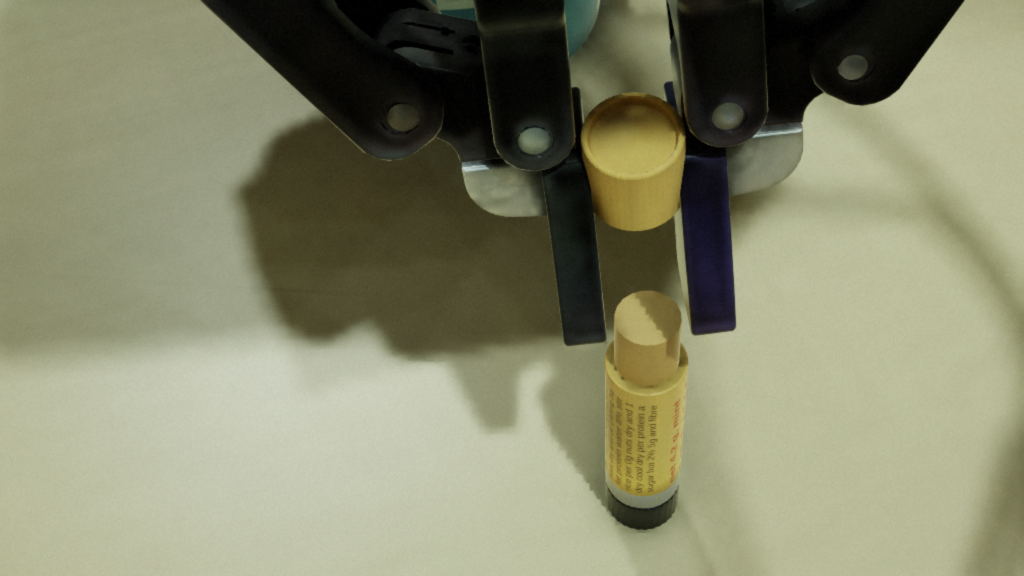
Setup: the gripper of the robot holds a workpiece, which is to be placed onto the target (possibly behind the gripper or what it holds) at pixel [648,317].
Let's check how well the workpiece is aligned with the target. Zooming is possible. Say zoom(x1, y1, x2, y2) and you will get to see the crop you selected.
zoom(450, 70, 810, 430)
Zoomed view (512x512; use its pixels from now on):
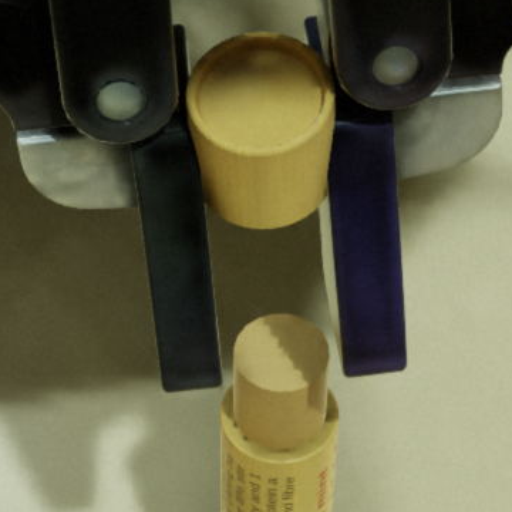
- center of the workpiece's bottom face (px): (264, 170)
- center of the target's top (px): (281, 352)
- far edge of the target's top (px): (282, 313)
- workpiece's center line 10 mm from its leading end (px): (261, 119)
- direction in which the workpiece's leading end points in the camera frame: [0.10, 0.47, 0.87]
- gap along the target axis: 3.44 cm
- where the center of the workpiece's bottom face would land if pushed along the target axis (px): (260, 351)
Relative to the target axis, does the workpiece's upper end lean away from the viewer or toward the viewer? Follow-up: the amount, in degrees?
8 deg toward
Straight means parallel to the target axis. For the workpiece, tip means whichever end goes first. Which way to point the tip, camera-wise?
Toward the camera.
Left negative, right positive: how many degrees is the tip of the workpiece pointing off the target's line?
2°
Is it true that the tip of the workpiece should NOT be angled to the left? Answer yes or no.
no
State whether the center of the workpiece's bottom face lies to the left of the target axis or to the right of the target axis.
left
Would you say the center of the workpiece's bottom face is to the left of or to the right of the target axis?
left
